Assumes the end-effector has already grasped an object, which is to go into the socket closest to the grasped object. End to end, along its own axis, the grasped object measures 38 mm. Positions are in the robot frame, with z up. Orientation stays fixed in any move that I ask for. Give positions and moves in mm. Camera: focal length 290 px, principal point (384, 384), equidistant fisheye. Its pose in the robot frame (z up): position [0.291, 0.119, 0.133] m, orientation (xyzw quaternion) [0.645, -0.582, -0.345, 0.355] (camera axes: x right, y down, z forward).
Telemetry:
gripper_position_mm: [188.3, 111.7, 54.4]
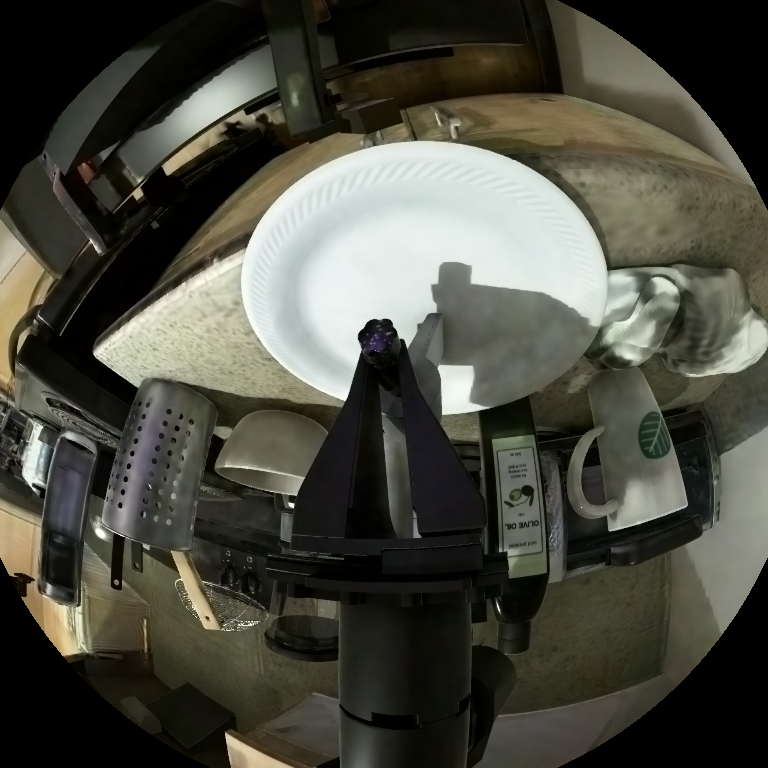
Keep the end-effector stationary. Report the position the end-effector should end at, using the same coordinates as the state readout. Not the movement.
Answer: [188.3, 111.7, 54.4]
